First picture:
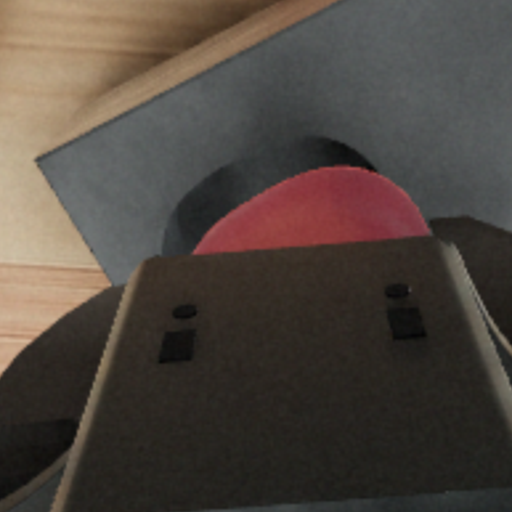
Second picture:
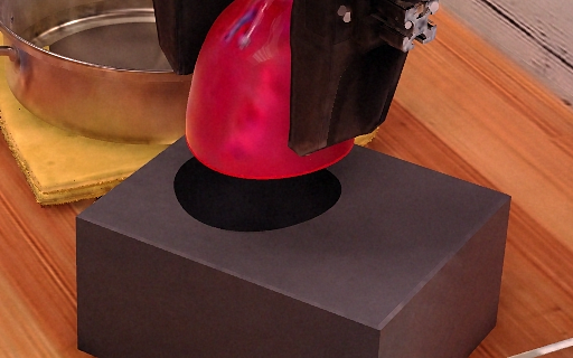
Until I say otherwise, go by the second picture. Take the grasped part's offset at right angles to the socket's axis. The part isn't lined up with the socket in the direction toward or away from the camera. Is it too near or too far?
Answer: Too near
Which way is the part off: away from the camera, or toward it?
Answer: toward
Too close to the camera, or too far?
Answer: Too close.
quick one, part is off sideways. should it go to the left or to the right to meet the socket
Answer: to the left
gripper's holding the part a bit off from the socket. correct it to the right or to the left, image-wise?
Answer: to the left
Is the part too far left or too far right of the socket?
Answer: right
